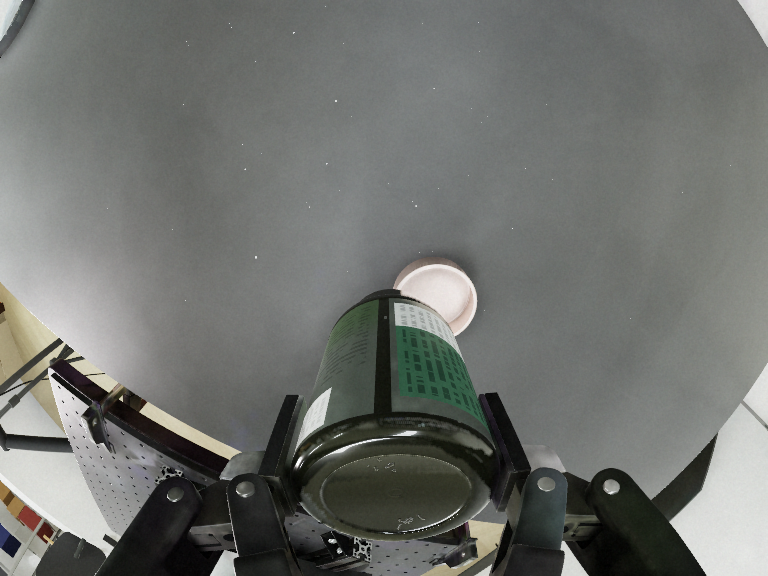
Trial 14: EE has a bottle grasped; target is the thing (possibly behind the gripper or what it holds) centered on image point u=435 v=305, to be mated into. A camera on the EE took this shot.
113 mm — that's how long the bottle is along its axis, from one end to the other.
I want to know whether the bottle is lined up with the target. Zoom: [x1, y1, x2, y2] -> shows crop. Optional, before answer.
[160, 156, 580, 576]
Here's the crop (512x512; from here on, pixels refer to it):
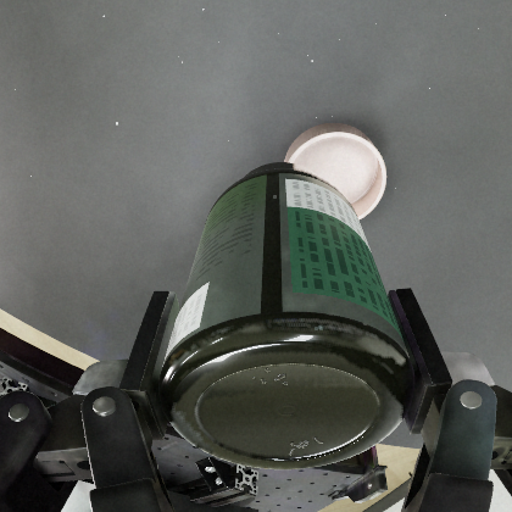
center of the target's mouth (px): x=335, y=182
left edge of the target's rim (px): x=288, y=189
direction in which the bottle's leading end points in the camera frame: [0.00, -0.35, 0.94]
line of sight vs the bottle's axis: 27°
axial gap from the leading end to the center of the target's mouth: 18.9 mm
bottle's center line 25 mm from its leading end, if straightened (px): x=281, y=238
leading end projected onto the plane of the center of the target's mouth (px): x=281, y=191
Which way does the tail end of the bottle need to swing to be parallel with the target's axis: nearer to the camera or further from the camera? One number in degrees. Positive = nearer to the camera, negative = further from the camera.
-2
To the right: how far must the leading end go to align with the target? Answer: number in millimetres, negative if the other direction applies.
+28.3
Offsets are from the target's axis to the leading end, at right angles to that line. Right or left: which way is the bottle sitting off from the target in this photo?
left
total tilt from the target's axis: 2°
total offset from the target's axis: 28.3 mm
